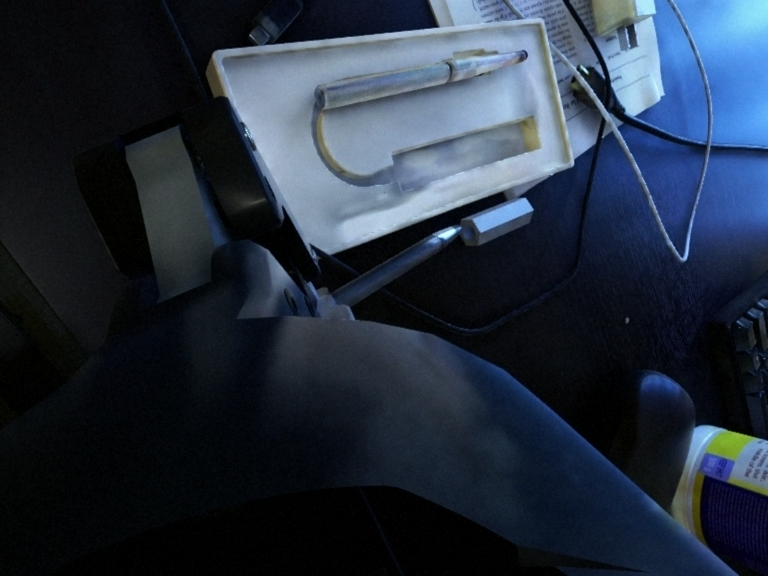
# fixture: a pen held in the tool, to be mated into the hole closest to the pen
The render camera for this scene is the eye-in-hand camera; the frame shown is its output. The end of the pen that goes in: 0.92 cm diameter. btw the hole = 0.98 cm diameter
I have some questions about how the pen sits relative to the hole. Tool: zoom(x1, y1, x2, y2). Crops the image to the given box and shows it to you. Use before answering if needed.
zoom(390, 190, 490, 290)
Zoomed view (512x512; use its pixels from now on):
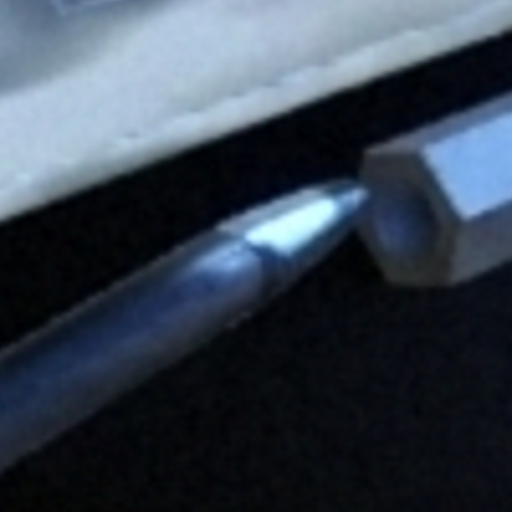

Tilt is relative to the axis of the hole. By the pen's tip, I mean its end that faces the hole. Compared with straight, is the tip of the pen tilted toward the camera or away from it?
The tip is tilted 9° away from the camera.

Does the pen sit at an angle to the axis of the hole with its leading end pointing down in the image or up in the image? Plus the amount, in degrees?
6 degrees up

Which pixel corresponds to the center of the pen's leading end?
[352, 196]

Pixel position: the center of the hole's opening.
[404, 219]

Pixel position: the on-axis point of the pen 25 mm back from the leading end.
[207, 284]

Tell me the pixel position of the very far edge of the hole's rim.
[375, 230]

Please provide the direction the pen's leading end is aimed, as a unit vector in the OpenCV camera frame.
[0.68, -0.43, 0.60]

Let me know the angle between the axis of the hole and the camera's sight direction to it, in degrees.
49

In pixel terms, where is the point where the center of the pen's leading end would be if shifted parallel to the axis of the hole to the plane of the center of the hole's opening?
[383, 184]

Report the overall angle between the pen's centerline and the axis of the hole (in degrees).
11
